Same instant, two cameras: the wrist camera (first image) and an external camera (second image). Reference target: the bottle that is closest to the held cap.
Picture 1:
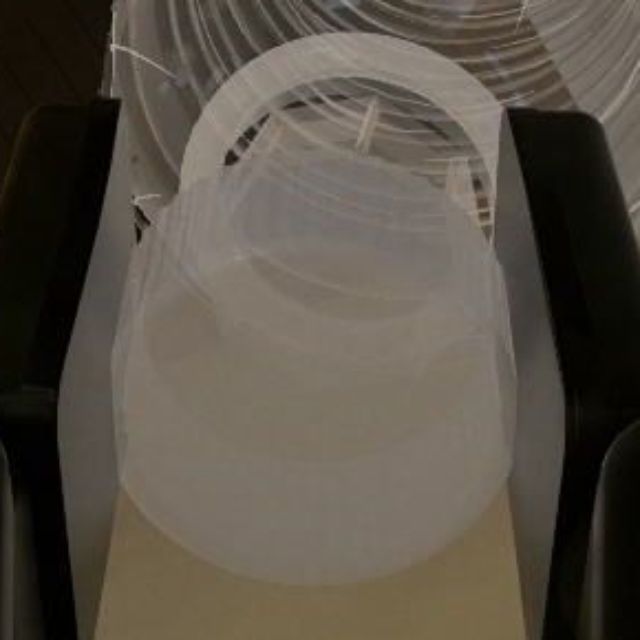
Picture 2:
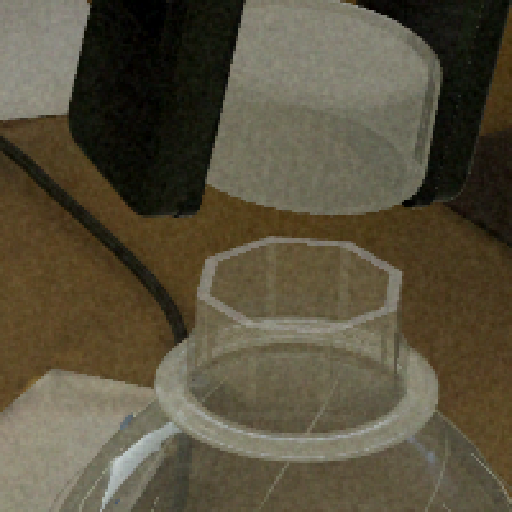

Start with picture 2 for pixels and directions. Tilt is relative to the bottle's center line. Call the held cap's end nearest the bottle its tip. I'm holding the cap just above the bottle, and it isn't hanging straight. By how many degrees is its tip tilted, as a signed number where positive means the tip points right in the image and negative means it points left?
-8°
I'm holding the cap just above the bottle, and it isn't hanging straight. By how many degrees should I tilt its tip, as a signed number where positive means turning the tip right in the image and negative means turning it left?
8°
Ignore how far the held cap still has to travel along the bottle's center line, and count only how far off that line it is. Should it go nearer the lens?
Yes
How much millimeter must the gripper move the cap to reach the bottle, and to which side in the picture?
1.0 mm to the right
